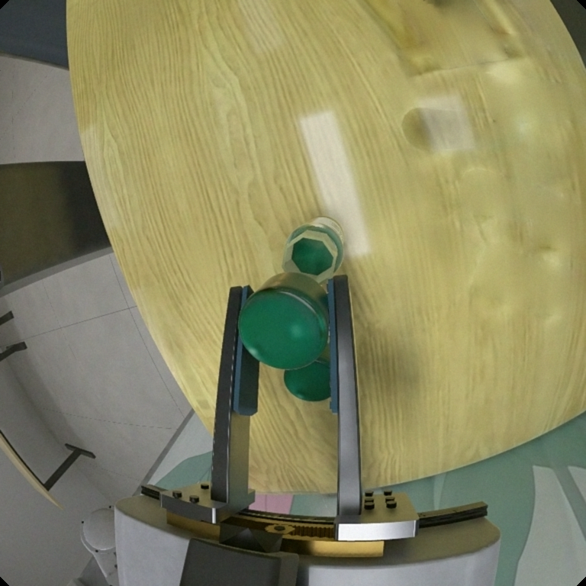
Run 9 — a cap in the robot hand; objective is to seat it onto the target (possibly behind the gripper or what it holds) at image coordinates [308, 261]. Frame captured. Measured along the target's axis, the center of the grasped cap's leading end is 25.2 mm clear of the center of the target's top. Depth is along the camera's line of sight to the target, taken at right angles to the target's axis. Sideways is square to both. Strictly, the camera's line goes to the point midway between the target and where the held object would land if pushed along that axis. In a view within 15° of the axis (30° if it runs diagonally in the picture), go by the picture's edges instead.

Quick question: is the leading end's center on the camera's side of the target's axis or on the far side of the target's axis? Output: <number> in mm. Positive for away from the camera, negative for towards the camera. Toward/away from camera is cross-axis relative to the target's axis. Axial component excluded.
16.0
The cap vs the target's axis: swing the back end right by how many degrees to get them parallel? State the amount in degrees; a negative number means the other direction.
0
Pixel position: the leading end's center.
(292, 309)
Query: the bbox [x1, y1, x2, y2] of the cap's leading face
[255, 271, 330, 342]
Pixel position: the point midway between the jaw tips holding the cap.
(291, 292)
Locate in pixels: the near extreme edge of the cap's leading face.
(309, 276)
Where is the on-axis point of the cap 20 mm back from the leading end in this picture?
(282, 329)
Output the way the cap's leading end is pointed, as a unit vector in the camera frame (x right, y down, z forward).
[0.18, -0.33, 0.93]
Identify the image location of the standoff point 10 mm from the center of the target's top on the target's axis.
(306, 266)
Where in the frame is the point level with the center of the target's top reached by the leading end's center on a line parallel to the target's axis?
(301, 290)
